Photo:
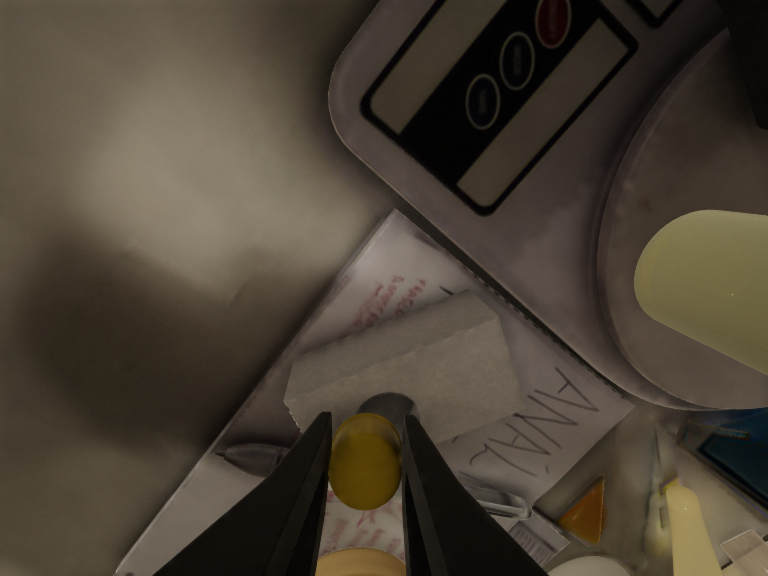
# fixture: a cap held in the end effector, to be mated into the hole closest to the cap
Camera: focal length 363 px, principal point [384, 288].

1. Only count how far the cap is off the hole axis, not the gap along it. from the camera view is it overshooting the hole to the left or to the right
to the left
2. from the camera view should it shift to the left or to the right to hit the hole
to the right
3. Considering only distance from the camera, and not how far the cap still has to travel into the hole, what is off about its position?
It is too close to the camera
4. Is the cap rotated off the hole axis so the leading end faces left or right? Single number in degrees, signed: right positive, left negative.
2
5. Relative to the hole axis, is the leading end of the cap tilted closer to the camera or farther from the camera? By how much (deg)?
25° farther
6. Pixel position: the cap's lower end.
[366, 449]
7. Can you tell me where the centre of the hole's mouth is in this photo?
[387, 421]
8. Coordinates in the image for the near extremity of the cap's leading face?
[362, 412]
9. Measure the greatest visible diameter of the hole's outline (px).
67
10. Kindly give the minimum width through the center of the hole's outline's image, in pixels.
55
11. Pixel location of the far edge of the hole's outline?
[390, 448]
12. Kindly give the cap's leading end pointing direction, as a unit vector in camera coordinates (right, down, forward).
[-0.02, 0.12, 0.99]
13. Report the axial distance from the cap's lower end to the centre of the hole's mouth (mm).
13.6
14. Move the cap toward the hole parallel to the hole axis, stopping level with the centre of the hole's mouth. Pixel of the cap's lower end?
[364, 420]
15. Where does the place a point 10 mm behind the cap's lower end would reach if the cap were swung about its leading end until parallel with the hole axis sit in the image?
[369, 474]
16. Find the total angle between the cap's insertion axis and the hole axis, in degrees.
25
